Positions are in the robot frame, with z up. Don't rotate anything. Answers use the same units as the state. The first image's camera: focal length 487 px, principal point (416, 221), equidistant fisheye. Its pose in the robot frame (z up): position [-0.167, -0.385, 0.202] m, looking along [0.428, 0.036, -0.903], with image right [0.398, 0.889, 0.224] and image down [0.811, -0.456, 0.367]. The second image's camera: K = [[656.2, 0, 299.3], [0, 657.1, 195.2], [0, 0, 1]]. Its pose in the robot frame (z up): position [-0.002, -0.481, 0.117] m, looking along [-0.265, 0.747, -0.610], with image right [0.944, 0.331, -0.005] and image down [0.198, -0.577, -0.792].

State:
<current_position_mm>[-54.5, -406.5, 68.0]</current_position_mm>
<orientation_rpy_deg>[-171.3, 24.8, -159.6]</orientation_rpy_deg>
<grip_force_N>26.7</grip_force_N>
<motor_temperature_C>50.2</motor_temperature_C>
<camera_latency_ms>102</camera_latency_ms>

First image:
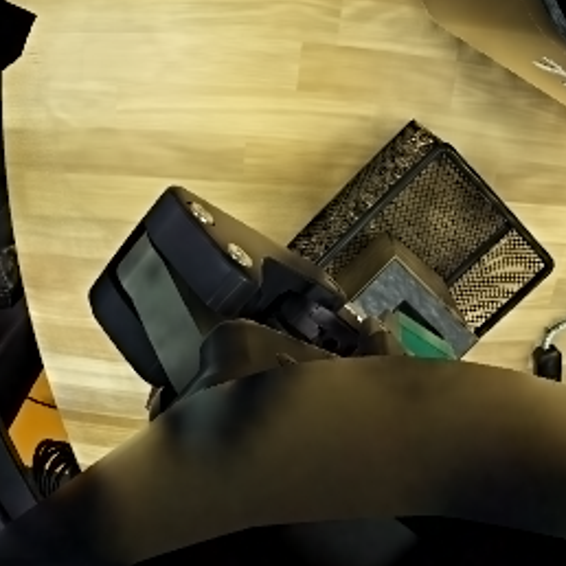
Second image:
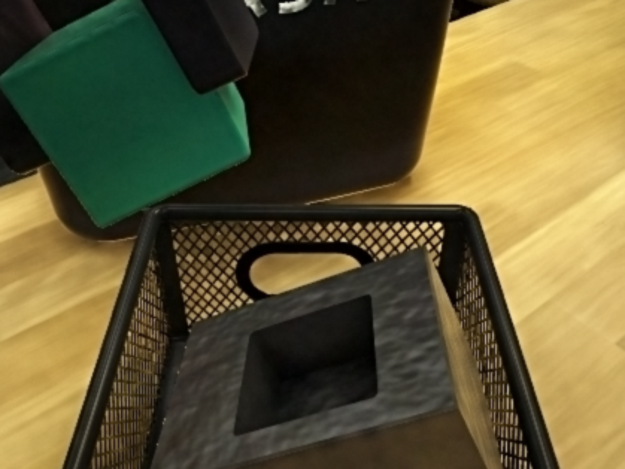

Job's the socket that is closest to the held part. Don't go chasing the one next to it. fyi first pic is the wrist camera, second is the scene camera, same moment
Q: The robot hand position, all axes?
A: [-54.5, -406.5, 68.0]
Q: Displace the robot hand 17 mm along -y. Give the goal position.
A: [-54.5, -423.5, 68.0]
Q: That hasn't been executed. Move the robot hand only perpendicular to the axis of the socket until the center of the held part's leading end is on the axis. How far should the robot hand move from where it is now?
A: [3.0, -1.9, 1.5]
